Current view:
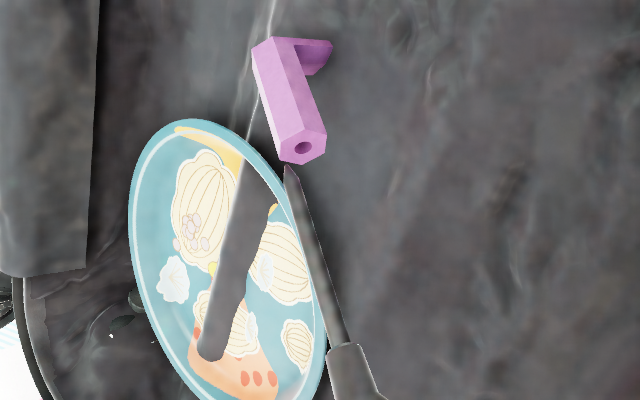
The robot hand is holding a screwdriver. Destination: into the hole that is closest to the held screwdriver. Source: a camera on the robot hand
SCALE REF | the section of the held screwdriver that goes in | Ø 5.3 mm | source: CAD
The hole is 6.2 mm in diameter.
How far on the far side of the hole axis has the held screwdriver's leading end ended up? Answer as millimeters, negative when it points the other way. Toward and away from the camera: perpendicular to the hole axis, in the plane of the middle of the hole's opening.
2.3
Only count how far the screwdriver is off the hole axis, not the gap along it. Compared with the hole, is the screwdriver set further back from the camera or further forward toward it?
Further back
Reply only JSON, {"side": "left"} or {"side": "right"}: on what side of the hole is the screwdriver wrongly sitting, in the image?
{"side": "left"}
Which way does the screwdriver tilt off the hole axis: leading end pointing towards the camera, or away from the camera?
Away
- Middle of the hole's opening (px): (303, 147)
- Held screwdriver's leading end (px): (286, 165)
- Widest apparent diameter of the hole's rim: 18 px
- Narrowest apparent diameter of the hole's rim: 12 px
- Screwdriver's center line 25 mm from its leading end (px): (304, 224)
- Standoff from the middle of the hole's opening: 3.3 mm
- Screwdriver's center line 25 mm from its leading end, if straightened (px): (305, 227)
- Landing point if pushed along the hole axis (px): (284, 158)
